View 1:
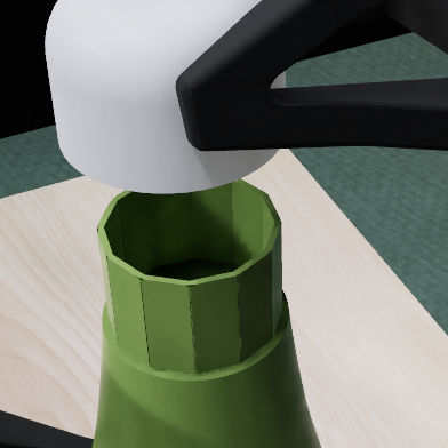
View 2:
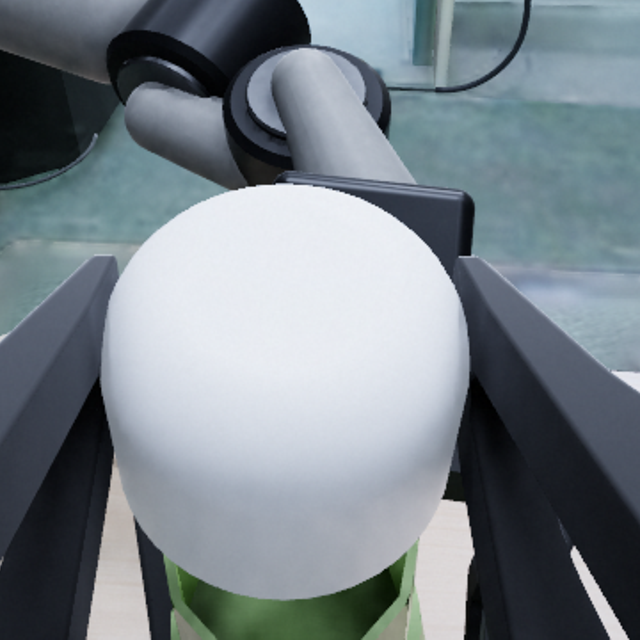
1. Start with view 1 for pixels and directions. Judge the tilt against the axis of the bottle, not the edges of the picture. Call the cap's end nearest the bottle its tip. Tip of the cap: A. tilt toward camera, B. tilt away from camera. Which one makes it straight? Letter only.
B
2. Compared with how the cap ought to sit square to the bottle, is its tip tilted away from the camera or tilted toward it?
Toward it
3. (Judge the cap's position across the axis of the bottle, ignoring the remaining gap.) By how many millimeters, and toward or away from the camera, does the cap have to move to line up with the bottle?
1.0 mm away from the camera.
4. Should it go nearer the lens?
No
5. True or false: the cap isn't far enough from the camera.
True
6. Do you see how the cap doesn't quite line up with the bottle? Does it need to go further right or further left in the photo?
It needs to go further right.
